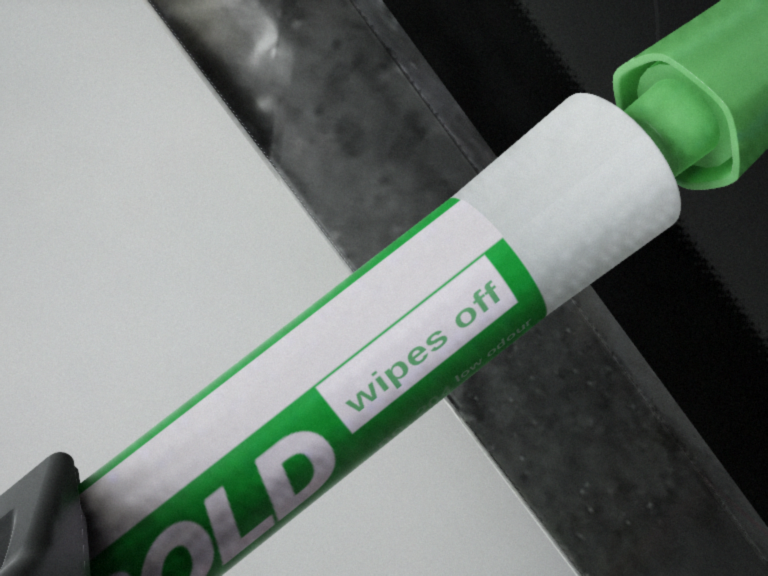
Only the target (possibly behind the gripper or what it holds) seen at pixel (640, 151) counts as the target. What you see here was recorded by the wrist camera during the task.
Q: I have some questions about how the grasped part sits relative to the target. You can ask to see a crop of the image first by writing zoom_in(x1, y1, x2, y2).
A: zoom_in(380, 0, 750, 370)
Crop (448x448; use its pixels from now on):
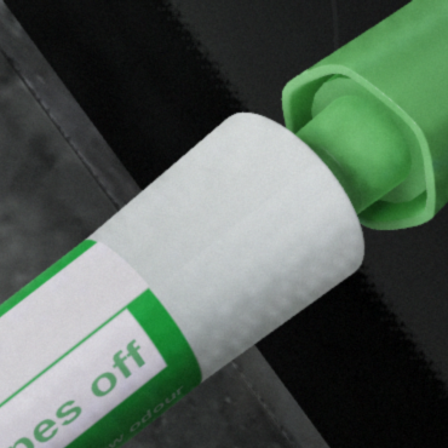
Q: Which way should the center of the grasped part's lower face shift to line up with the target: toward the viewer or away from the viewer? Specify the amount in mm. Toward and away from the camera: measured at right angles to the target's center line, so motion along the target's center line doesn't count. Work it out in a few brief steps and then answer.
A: Leading end at [290, 194], target at [315, 182]
Gap along the axis ≈ 2.4 mm
Pushed straight on, it lands at [308, 180]
Its miss has a component of 3.3 px away from the viewer
Scale that way ≈ 5.65 px/mm
Offset = 3.3 / 5.65 = 0.6 mm
Answer: Toward, 0.6 mm
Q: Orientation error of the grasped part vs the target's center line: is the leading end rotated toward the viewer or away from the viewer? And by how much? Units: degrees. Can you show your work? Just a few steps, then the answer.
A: Leading end at [290, 194]
30 mm back along its center line: [46, 386]
If it were straight, that would be at [50, 384]
The difference has a component of 5.8 px away from the viewer
At about 2.13 px/mm, that's 5.8 / 2.13 = 2.7 mm
Its back end leans asin(2.7 / 30) = 5° that way, so its leading end points toward the viewer
Answer: Toward, 5 degrees
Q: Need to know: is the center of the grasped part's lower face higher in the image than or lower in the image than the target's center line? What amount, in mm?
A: Higher, 0.6 mm
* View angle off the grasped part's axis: 66 degrees
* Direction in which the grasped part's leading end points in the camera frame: [0.79, -0.61, 0.09]
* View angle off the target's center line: 59 degrees
